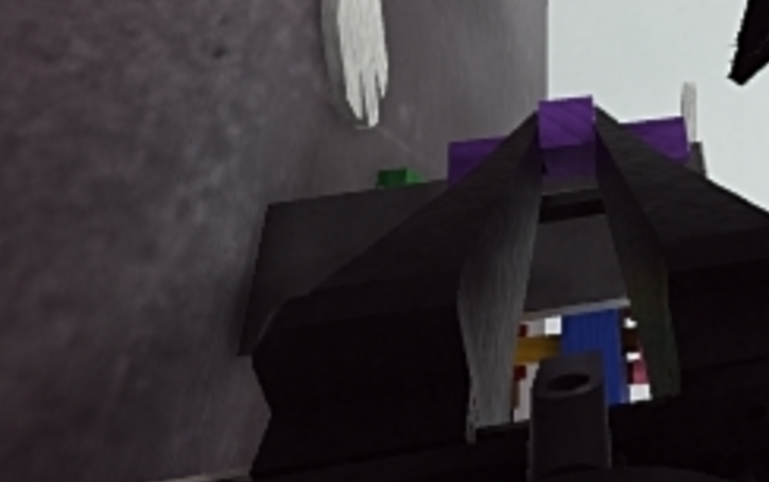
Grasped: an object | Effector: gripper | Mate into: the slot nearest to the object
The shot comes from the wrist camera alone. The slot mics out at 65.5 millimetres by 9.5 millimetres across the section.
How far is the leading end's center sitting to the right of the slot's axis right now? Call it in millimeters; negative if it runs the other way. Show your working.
Leading end at [576, 188], slot at [560, 206]
Gap along the axis ≈ 7.9 mm
Pushed straight in, it lands at [579, 193]
Its miss has a component of 17.6 px to the right
Scale that way ≈ 2.72 px/mm
Offset = 17.6 / 2.72 = 6.5 mm
Answer: +6.5
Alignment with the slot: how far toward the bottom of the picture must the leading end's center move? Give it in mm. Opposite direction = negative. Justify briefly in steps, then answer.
Leading end at [576, 188], slot at [560, 206]
Gap along the axis ≈ 7.9 mm
Pushed straight in, it lands at [579, 193]
Its miss has a component of 13.1 px toward the top of the picture
Scale that way ≈ 2.93 px/mm
Offset = 13.1 / 2.93 = 4.5 mm
Answer: +4.5
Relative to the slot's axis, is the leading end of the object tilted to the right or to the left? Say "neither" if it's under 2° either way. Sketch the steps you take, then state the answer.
Leading end at [576, 188]
50 mm back along its center line: [571, 152]
If it were straight, that would be at [549, 151]
The difference has a component of 21.2 px to the right
At about 3.43 px/mm, that's 21.2 / 3.43 = 6.2 mm
Its rear end leans asin(6.2 / 50) = 7° that way, so its leading end points to the left
Answer: left
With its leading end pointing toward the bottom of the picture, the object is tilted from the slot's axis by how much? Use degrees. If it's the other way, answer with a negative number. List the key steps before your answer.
Leading end at [576, 188]
50 mm back along its center line: [571, 152]
If it were straight, that would be at [549, 151]
The difference has a component of 0.7 px toward the bottom of the picture
At about 3.55 px/mm, that's 0.7 / 3.55 = 0.2 mm
Its rear end leans asin(0.2 / 50) = 0° that way
Answer: 0
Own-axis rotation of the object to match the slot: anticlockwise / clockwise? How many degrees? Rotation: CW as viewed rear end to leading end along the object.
0°
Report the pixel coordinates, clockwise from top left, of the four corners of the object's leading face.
[490, 194], [658, 172], [659, 183], [490, 204]
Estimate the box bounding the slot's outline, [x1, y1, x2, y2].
[470, 179, 651, 233]
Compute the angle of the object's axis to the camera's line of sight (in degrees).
11°
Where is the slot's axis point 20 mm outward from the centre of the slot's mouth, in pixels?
[550, 195]
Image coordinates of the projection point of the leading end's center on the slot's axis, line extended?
[557, 202]
